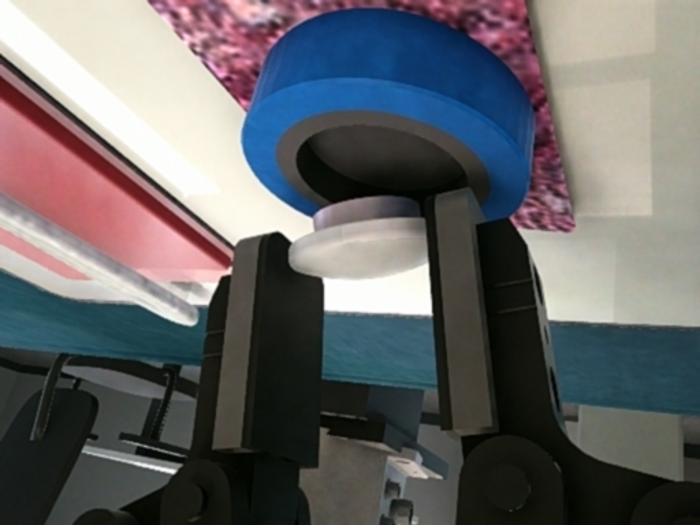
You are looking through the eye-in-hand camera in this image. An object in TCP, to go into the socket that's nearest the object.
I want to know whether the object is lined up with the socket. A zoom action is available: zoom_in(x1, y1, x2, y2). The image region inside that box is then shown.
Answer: zoom_in(210, 10, 580, 380)
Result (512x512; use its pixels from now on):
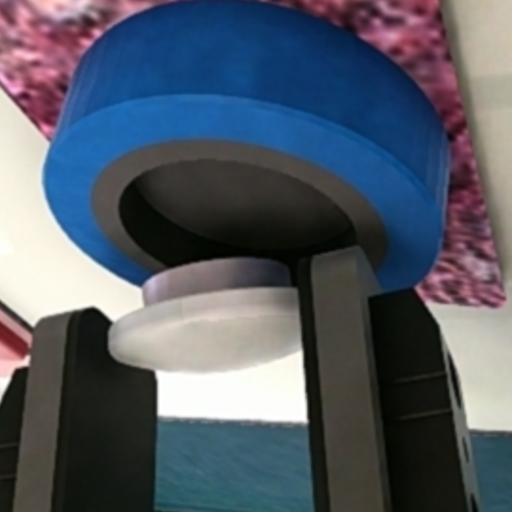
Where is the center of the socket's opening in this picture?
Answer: (236, 233)
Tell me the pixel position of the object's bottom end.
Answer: (215, 281)
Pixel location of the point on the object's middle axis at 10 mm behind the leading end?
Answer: (225, 356)
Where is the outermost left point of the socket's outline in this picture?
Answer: (118, 208)
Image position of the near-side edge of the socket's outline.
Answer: (251, 164)
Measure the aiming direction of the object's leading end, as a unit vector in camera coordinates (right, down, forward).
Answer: [-0.12, -0.97, 0.20]
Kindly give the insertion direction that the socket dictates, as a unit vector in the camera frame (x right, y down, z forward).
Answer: [0.20, -0.90, 0.38]
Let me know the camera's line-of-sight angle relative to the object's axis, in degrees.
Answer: 74°
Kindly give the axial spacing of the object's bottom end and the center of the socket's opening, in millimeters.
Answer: 4.6 mm
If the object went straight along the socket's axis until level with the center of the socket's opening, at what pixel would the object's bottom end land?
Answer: (221, 251)
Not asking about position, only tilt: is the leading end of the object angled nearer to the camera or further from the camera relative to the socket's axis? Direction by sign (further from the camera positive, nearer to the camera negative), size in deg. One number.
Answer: -11
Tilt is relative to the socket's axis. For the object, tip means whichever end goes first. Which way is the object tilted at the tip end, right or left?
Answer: Left
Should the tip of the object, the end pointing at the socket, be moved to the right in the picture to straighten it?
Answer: Yes
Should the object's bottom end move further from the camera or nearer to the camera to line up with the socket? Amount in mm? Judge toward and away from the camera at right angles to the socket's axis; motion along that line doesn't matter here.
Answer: nearer, 5.3 mm
